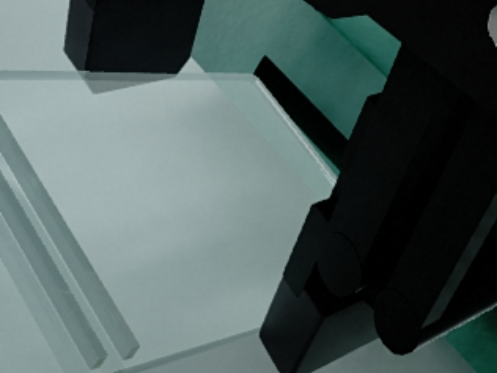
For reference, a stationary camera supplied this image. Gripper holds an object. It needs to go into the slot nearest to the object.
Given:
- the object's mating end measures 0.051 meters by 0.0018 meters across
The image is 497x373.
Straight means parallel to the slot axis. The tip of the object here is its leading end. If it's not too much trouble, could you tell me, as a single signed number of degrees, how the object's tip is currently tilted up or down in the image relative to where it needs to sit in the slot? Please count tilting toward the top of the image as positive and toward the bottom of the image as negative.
+3°
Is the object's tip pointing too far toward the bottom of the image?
No
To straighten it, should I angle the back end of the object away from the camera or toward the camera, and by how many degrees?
Toward the camera, 2 degrees
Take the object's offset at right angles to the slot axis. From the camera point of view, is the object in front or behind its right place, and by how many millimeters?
In front, 0.8 mm
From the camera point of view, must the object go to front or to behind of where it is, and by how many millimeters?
To behind, 0.8 mm
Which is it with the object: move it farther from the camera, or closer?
Move it farther from the camera, 0.8 mm.
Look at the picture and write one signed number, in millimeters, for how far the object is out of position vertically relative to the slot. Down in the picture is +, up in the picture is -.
+3.2 mm
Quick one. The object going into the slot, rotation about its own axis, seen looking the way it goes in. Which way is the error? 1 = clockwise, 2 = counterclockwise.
1
